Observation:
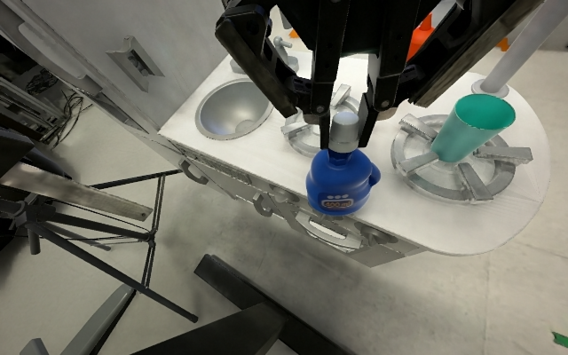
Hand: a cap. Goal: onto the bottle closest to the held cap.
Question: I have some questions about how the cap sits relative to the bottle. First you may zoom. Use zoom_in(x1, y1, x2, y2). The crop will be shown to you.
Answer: zoom_in(290, 100, 390, 200)
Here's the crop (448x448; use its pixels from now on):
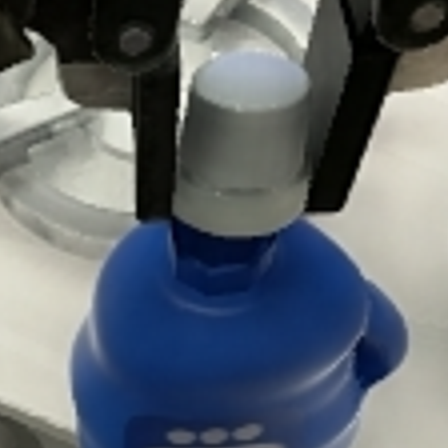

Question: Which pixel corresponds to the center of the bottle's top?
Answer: (221, 230)

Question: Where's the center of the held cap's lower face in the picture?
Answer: (233, 195)

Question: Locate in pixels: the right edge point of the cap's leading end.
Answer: (305, 201)

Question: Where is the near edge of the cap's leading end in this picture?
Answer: (230, 238)

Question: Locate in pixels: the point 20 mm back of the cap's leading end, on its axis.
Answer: (248, 97)

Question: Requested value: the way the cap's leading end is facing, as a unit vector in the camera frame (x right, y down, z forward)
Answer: [0.09, 0.69, 0.72]

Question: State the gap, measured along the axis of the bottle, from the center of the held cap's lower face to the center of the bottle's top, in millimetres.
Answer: 6.5 mm

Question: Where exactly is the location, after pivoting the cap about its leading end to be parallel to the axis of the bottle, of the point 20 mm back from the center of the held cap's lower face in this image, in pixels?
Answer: (241, 120)

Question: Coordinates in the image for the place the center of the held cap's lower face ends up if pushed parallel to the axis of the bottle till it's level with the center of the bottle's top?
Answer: (231, 216)

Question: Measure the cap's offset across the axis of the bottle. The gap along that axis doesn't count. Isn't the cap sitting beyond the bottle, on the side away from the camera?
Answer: Yes

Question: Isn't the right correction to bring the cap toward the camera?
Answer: Yes

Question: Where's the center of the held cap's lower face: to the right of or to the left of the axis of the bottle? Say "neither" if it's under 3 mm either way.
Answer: neither

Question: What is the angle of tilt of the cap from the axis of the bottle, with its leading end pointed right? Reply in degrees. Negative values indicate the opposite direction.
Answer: -2

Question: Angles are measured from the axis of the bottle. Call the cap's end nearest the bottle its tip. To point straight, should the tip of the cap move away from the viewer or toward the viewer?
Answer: away

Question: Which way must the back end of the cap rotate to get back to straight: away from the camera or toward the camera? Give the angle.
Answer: Toward the camera, 17°
